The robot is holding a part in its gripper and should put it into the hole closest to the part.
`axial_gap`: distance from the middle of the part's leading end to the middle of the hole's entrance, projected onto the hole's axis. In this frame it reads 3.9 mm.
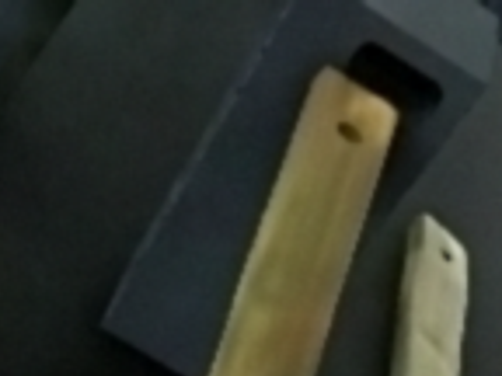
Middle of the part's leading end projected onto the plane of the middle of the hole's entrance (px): (357, 91)

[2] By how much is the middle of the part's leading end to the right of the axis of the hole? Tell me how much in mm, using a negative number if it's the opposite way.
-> -6.5

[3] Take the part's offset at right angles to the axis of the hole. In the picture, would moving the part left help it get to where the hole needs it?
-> No
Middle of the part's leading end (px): (354, 99)
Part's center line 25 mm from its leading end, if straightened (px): (338, 153)
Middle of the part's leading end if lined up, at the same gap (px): (390, 94)

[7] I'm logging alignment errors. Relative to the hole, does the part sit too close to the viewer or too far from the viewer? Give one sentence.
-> It sits too far from the viewer.

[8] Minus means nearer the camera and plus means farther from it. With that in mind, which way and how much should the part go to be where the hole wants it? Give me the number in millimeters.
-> -1.9 mm
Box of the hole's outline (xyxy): [343, 42, 442, 128]

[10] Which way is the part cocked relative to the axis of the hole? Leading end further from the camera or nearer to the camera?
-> Nearer

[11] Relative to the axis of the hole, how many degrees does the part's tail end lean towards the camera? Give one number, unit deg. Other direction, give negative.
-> -4
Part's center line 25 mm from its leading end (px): (333, 161)
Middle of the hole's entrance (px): (392, 86)
